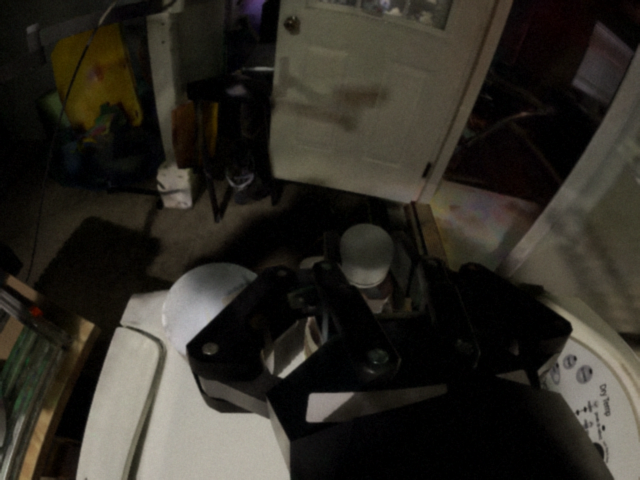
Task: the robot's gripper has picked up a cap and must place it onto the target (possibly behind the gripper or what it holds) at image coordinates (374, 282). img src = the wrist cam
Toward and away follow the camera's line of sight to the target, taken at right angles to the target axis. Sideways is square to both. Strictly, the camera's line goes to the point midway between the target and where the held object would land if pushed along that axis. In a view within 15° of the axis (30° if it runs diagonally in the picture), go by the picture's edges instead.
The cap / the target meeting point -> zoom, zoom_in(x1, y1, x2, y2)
zoom_in(280, 220, 410, 350)
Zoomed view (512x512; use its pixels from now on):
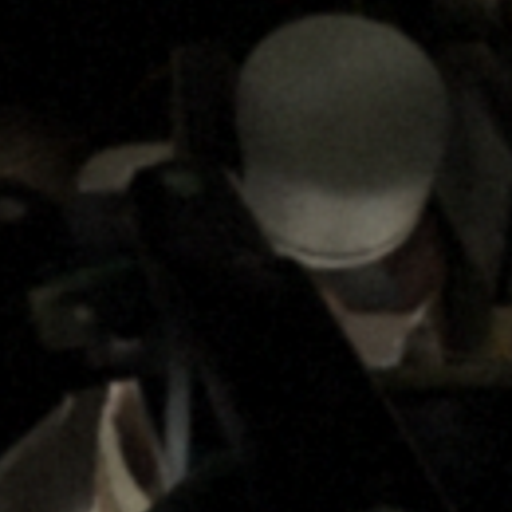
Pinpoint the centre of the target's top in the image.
(370, 245)
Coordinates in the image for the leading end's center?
(325, 173)
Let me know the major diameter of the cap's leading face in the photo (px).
206
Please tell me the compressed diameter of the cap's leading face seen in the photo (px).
180
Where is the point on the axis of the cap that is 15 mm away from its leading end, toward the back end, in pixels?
(342, 121)
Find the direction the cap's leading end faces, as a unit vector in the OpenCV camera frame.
[-0.04, 0.54, 0.84]
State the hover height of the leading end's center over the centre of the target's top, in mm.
9.9
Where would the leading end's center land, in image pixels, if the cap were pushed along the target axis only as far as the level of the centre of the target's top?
(309, 210)
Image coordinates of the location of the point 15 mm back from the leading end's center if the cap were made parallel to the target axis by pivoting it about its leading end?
(351, 109)
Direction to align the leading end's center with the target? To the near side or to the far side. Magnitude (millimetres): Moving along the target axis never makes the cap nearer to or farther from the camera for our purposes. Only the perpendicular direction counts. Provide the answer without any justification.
1.2 mm to the near side
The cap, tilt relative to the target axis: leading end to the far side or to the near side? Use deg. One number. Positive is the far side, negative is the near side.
9
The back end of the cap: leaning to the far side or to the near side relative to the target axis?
Near side
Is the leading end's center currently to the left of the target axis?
Yes
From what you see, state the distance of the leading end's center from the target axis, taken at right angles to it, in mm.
10.9
